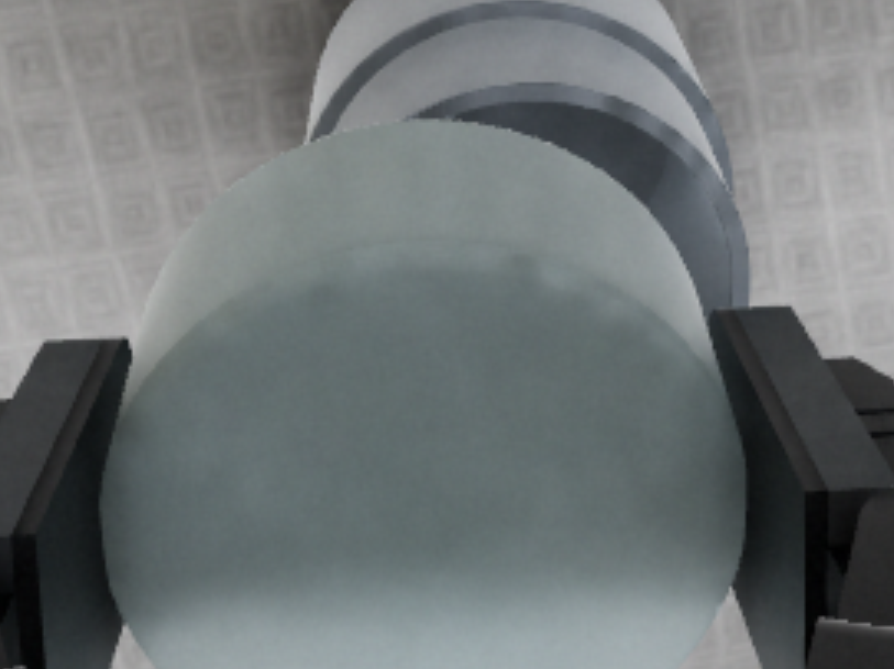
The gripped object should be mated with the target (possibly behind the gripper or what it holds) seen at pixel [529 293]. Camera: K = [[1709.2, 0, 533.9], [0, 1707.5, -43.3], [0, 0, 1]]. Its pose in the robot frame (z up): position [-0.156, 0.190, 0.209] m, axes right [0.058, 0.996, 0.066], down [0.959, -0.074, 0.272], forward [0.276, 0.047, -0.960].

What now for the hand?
Tilt the gripped object's tail end 4.9 degrees toward the camera, pivoting on its leading end. Move the gripped object 10.5 mm right and 0.8 mm away from the camera. Then guide it straight on.
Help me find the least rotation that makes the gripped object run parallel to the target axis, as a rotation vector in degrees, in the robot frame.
[0, -5, 0]
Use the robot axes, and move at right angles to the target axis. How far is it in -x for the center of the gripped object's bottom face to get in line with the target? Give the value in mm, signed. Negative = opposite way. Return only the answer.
-0.9
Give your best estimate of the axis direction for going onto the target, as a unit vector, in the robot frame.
[0.00, 0.00, -1.00]
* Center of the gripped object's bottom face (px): [424, 373]
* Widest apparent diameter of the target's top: 450 px
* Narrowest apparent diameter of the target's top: 398 px
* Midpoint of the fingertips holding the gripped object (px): [427, 444]
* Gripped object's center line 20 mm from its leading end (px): [428, 517]
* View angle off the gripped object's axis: 34.3 degrees
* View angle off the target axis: 27.2 degrees
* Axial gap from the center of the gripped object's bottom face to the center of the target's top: 15.5 mm
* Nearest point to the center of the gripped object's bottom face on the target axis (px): [539, 371]
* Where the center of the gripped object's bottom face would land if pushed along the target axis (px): [424, 294]
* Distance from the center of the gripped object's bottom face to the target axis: 10.5 mm
